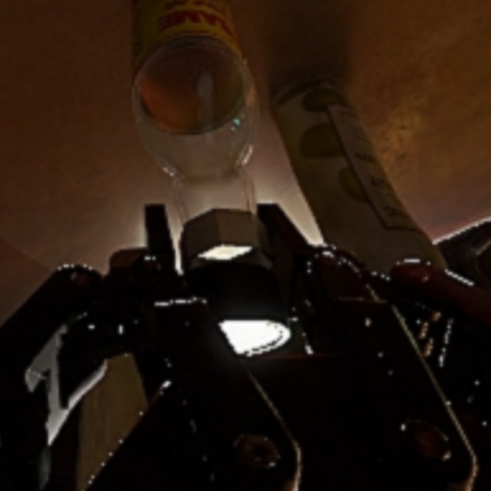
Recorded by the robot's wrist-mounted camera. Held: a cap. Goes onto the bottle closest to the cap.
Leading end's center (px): (219, 285)
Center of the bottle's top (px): (228, 270)
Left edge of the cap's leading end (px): (163, 292)
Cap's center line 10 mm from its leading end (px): (225, 317)
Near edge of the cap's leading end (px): (215, 261)
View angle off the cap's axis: 68°
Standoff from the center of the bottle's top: 5 mm
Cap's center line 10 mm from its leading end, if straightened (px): (224, 315)
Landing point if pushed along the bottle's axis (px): (217, 272)

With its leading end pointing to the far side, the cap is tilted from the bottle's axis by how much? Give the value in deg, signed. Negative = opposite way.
-9

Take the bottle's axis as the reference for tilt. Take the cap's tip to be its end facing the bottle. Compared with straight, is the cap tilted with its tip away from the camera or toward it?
It's tilted with its tip toward the camera.
